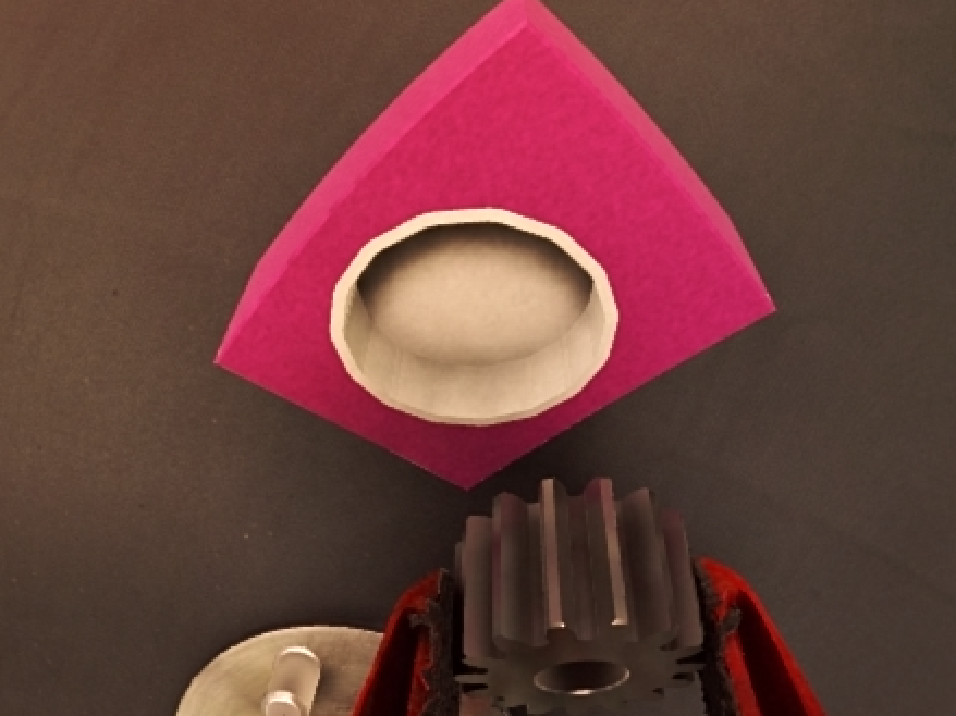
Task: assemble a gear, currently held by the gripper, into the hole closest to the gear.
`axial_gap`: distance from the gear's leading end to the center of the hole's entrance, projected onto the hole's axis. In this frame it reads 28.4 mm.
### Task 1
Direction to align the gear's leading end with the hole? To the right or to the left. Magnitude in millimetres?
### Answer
left, 16 mm

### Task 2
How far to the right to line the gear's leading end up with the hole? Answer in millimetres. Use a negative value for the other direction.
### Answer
-16

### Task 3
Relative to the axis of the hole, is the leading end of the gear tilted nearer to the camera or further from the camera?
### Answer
further

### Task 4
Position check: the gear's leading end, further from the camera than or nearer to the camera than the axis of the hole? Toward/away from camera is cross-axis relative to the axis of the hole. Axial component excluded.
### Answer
further
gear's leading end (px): (571, 548)
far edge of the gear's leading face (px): (568, 601)
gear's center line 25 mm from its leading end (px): (581, 676)
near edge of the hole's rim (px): (461, 220)
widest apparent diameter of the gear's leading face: 231 px
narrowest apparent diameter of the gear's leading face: 126 px
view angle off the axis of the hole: 41°
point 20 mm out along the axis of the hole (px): (470, 418)
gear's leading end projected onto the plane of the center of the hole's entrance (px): (560, 429)
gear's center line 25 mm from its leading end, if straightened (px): (583, 679)
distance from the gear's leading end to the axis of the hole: 32 mm
